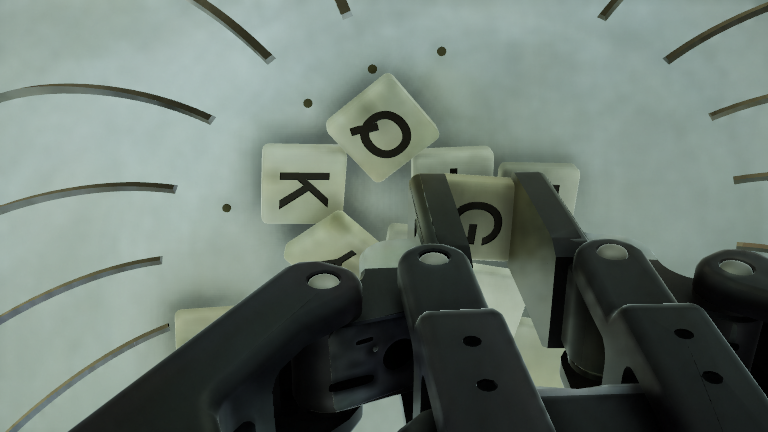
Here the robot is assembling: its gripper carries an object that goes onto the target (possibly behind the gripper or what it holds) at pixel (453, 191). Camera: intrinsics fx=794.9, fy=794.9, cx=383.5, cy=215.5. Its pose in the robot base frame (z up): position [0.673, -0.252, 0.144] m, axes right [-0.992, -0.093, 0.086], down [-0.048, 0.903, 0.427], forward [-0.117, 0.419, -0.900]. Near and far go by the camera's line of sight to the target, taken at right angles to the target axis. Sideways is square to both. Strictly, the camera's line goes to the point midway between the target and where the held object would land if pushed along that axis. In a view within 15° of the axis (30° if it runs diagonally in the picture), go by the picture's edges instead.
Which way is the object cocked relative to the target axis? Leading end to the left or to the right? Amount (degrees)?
Right, 1°
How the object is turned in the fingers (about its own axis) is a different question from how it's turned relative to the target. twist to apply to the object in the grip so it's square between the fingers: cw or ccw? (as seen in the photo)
ccw
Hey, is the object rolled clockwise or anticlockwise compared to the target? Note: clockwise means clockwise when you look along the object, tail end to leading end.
Clockwise
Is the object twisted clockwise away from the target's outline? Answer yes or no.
Yes
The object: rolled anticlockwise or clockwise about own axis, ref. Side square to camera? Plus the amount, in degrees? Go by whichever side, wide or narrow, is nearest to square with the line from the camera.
Clockwise, 28°
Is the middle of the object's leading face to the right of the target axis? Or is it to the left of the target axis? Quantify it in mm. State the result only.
Right, 2.0 mm
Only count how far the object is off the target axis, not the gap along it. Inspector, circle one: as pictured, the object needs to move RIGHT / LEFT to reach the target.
Left
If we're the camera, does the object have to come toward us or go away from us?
toward us
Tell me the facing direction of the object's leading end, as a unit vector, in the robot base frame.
[-0.01, -0.01, -1.00]
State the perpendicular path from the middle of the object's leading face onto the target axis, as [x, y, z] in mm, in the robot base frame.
[2.7, -0.6, 0.0]
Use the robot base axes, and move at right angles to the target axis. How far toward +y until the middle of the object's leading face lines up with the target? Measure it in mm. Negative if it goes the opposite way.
-0.6
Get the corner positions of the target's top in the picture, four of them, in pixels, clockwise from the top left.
(413,154), (495,151), (492,226), (412,230)
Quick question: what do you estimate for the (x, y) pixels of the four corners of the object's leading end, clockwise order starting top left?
(436,171), (521,177), (506,253), (425,248)
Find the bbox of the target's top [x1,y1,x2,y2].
[412, 151, 495, 230]
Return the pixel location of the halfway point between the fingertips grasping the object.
(473,213)
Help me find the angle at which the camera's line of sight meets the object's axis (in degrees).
28°
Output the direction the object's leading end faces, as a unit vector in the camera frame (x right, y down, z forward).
[-0.07, -0.44, 0.90]
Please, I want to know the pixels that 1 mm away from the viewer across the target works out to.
3.9
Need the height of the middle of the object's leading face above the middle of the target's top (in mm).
10.5 mm
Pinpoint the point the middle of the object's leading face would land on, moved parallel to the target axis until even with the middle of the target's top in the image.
(464,194)
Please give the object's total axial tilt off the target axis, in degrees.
1°
